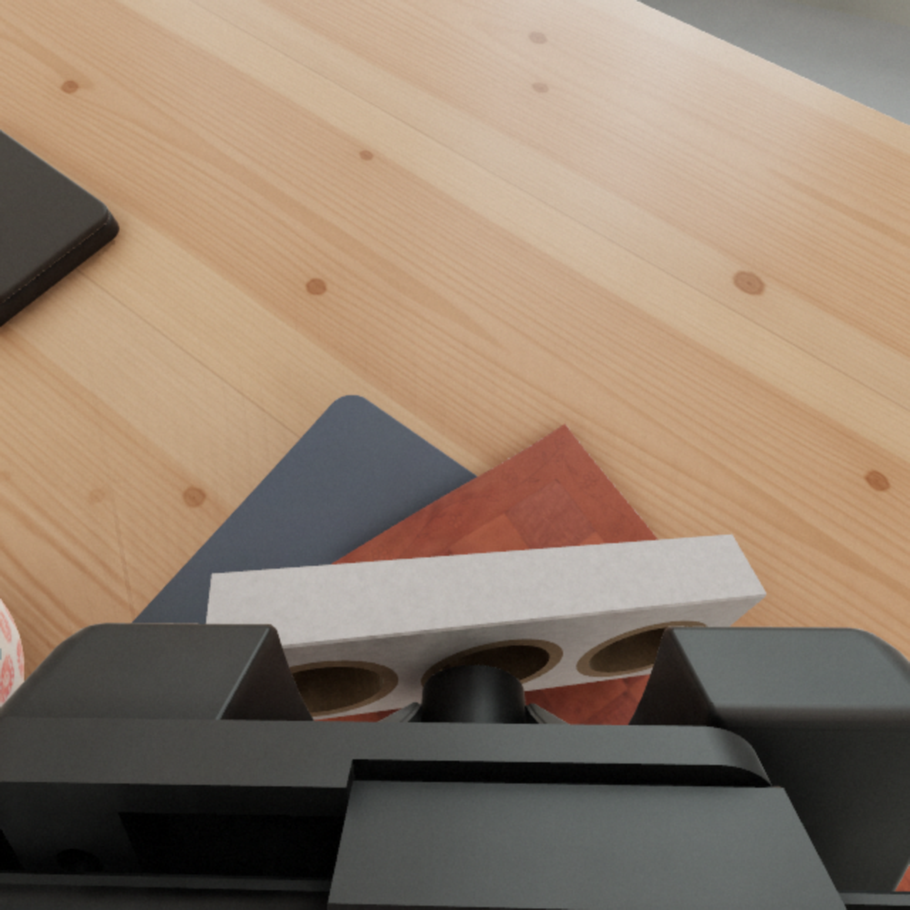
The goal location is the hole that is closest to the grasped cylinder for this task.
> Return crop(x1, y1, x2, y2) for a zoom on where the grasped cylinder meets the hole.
crop(310, 500, 610, 800)
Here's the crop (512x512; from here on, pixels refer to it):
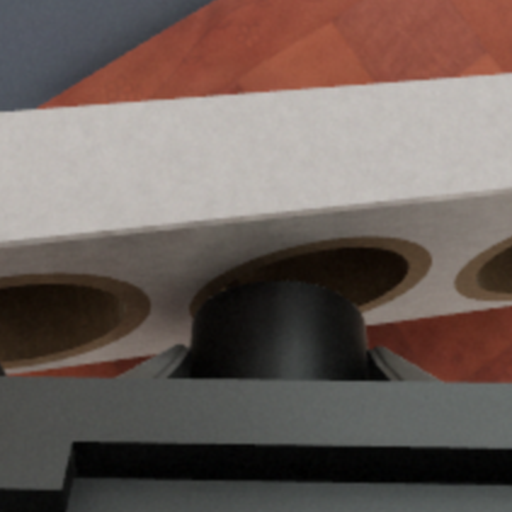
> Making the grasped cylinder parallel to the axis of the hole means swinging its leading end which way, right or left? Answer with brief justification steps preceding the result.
Leading end at [278, 327]
10 mm back along its center line: [278, 387]
If it were straight, that would be at [290, 391]
The difference has a component of 10.6 px left
At about 6.33 px/mm, that's 10.6 / 6.33 = 1.7 mm
Its tail end leans asin(1.7 / 10) = 10° that way, so its leading end points right
Final answer: left
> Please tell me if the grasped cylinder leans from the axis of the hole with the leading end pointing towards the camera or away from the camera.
away
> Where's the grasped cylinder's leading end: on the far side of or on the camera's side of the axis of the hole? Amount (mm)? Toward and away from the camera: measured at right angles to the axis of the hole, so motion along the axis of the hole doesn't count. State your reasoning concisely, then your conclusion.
Leading end at [278, 327], hole at [311, 289]
Gap along the axis ≈ 6.1 mm
Pushed straight in, it lands at [271, 290]
Its miss has a component of 7.1 px towards the camera
Scale that way ≈ 1.96 px/mm
Offset = 7.1 / 1.96 = 3.6 mm
Final answer: 3.6 mm to the camera's side
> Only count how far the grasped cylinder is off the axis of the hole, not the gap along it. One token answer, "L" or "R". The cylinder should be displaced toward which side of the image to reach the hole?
R
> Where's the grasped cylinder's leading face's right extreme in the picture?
[365, 322]
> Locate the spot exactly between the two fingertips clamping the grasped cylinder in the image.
[272, 368]
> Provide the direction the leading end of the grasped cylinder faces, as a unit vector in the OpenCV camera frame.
[0.02, -0.61, 0.79]
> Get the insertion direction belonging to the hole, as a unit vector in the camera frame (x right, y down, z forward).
[-0.17, -0.75, 0.63]
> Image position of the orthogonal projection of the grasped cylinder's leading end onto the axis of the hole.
[319, 325]
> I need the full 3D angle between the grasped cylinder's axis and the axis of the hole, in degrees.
16
